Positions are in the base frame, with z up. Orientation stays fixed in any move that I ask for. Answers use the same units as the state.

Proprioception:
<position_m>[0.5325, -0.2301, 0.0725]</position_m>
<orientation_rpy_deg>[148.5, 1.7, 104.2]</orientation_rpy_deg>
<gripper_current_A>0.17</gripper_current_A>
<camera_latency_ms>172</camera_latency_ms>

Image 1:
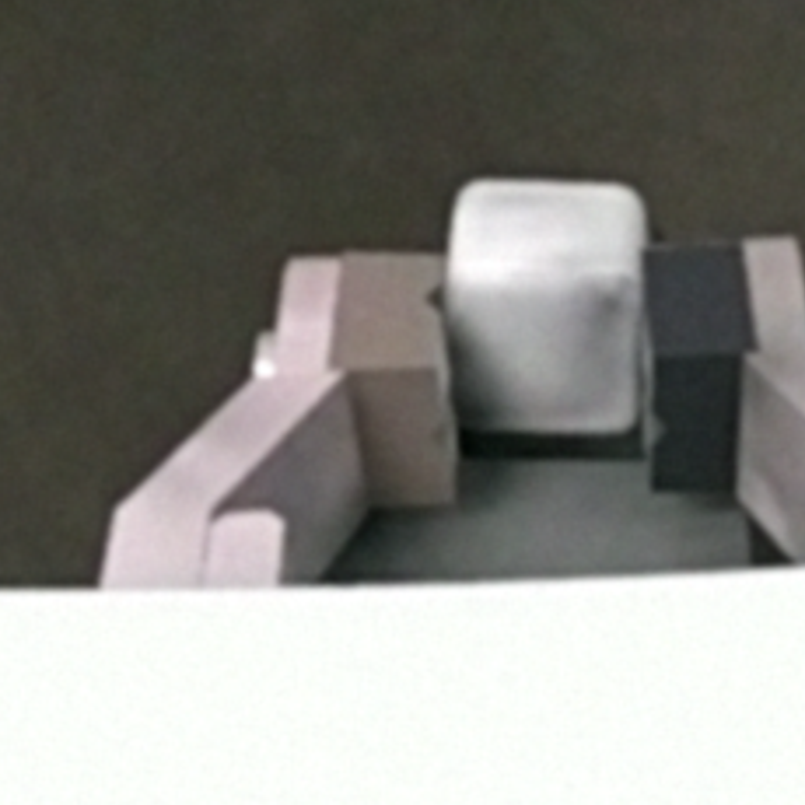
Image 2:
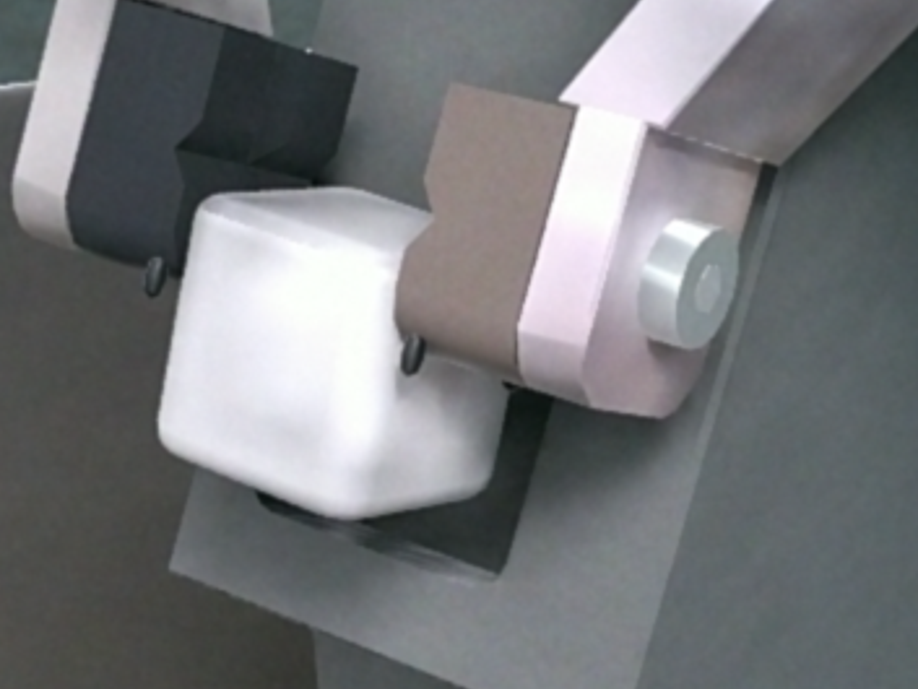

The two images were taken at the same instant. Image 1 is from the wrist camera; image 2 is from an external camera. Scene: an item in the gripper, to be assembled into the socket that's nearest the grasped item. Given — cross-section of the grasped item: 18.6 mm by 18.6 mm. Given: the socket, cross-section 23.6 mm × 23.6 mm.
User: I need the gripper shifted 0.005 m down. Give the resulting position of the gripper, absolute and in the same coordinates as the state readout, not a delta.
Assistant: [0.5325, -0.2301, 0.0675]
